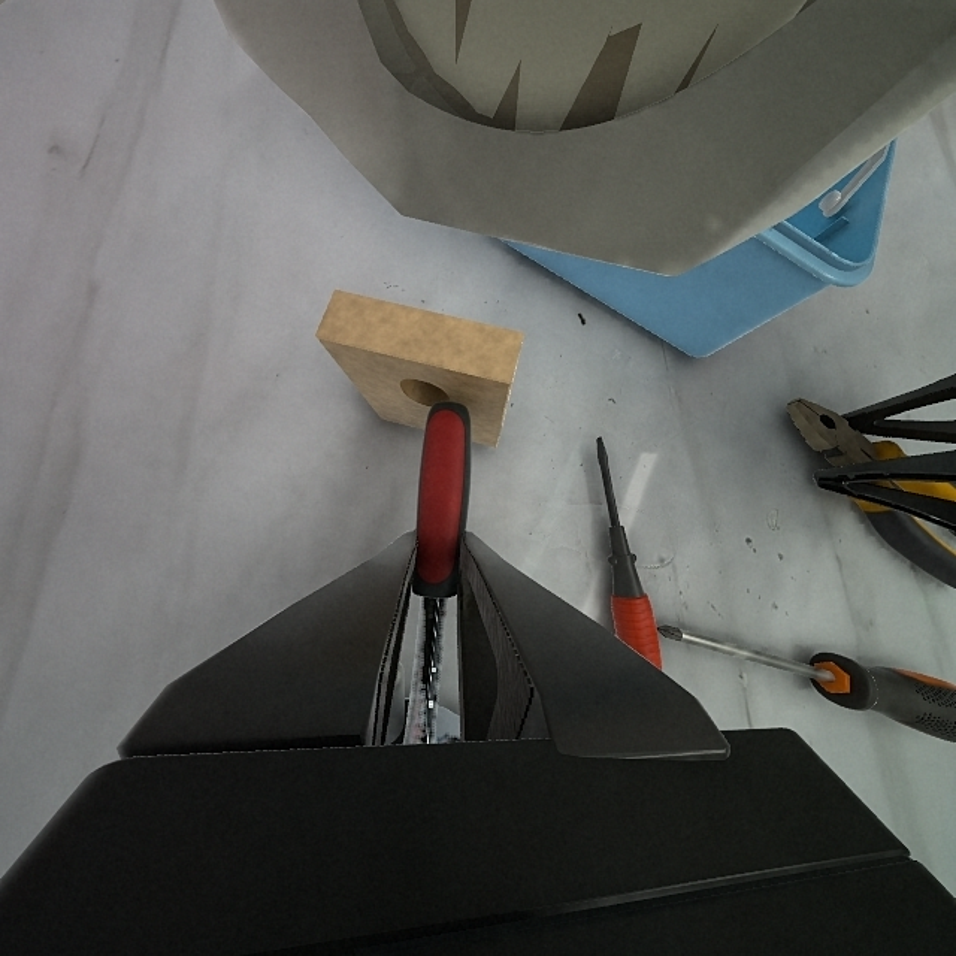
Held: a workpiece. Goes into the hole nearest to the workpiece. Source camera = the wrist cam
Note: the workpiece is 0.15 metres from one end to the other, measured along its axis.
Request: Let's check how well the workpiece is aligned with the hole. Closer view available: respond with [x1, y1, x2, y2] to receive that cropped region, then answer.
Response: [320, 310, 560, 550]
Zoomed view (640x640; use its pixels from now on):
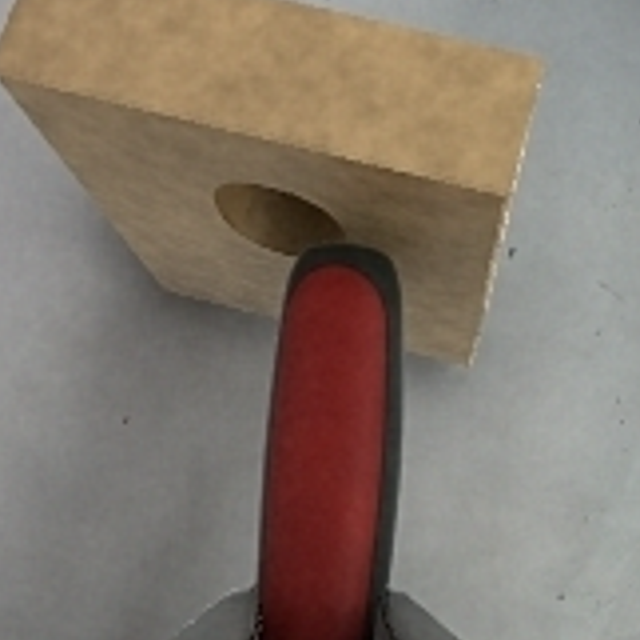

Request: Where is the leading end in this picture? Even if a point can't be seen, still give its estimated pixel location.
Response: (349, 250)

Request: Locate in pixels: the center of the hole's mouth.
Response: (282, 225)

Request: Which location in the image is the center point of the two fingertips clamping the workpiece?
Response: (316, 633)

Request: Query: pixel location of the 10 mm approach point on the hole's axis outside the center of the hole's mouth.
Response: (261, 289)

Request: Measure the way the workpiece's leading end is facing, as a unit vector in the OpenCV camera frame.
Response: [0.08, -0.98, 0.17]

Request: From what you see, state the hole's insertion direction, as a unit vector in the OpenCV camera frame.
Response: [0.25, -0.95, 0.20]

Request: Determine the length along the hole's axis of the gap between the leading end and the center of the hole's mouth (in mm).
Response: 0.9 mm

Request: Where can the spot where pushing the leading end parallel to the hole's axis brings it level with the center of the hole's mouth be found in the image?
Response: (350, 244)

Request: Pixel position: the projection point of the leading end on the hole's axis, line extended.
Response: (280, 231)

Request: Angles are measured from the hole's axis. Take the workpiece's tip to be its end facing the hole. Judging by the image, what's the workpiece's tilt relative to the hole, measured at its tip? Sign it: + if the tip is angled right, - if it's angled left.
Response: -10°
